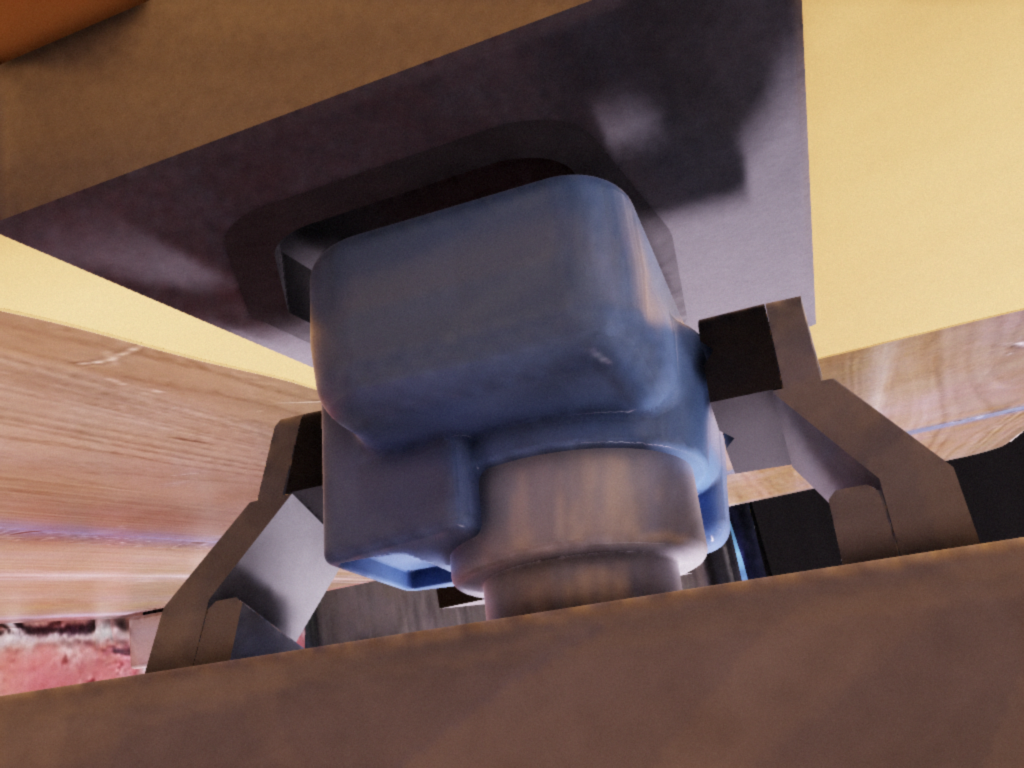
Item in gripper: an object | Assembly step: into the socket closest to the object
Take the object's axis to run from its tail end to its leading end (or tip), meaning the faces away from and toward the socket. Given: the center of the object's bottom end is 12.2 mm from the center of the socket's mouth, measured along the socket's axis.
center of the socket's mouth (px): [486, 297]
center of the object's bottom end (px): [527, 337]
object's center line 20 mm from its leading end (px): [540, 454]
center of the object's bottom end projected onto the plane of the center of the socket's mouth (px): [514, 268]
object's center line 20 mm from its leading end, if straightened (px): [550, 457]
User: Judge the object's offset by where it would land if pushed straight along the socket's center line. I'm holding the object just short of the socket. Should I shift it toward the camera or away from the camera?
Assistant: I should shift it away from the camera.
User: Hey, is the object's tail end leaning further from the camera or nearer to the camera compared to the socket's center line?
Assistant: nearer
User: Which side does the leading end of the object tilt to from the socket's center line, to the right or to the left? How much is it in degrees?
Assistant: 3.8° right
